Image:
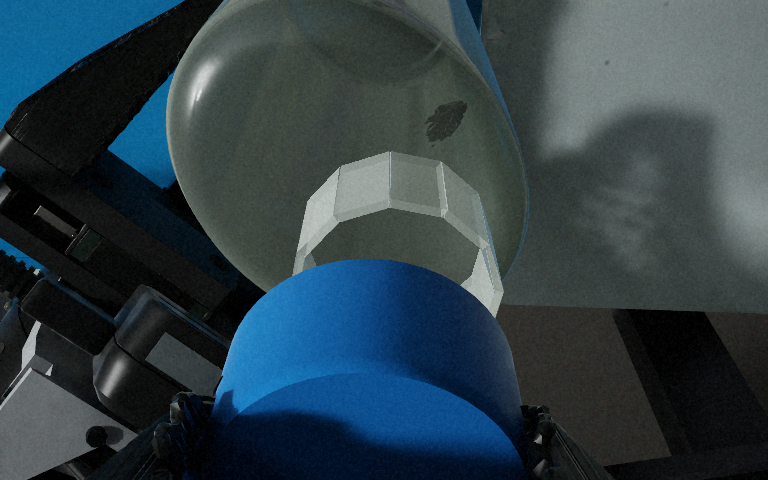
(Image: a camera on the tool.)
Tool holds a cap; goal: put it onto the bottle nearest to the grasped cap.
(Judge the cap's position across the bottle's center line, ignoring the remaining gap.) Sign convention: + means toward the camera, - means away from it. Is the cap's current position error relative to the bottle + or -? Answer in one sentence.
The error is -.
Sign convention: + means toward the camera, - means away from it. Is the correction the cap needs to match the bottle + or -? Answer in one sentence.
The correction is +.
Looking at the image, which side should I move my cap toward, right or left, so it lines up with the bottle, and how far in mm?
Right, 3 mm
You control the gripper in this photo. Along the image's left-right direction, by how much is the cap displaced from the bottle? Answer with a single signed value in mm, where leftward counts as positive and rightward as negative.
+3 mm
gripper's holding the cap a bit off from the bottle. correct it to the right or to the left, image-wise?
to the right
